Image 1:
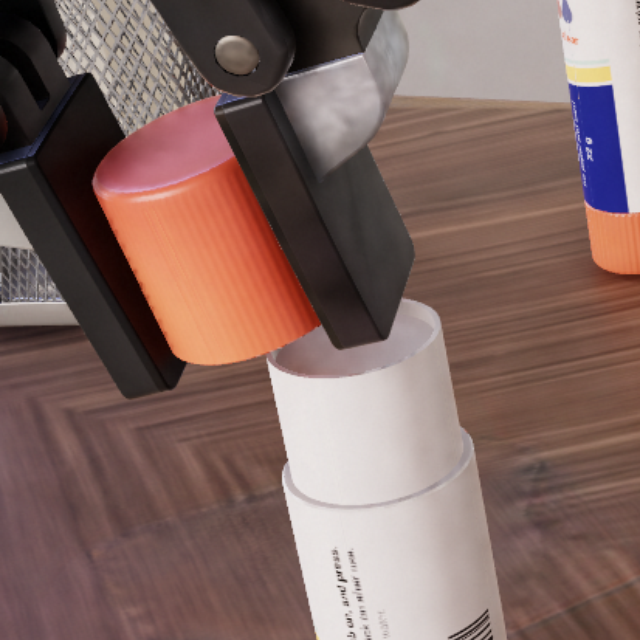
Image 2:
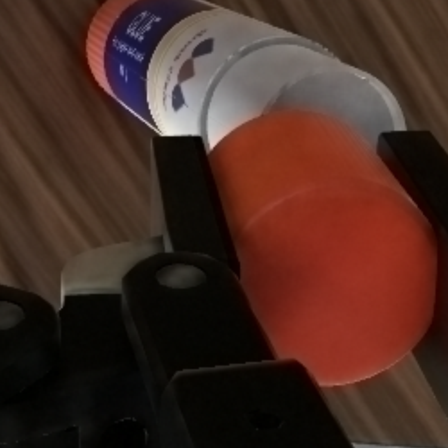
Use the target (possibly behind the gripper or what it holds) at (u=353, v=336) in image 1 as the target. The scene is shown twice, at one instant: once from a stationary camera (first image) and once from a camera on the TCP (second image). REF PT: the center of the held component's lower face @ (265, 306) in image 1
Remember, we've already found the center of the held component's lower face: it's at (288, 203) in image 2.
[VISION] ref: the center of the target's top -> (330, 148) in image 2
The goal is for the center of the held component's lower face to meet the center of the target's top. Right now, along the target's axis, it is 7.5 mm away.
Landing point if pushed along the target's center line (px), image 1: (276, 356)
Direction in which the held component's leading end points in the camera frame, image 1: [0.31, 0.82, 0.48]
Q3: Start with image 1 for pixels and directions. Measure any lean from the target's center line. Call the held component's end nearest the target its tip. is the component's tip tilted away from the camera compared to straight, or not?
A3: yes
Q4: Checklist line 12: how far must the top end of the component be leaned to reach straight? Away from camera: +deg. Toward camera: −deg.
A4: 2°
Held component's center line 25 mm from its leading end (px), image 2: (332, 286)
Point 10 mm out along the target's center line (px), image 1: (340, 269)
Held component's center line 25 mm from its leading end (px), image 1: (188, 142)
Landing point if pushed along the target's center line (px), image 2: (268, 189)
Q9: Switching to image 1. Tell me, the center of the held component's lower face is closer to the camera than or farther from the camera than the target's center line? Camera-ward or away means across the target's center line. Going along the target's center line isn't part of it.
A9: Closer
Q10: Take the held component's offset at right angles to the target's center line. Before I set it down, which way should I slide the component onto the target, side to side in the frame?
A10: Right
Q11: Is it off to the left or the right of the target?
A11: left
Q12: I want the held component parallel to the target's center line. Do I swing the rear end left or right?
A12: Right
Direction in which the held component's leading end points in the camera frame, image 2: [-0.05, -0.28, 0.96]
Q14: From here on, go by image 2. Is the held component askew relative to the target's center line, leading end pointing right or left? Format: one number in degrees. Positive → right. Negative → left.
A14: 10
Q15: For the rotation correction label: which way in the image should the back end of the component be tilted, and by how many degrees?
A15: Right, 10°
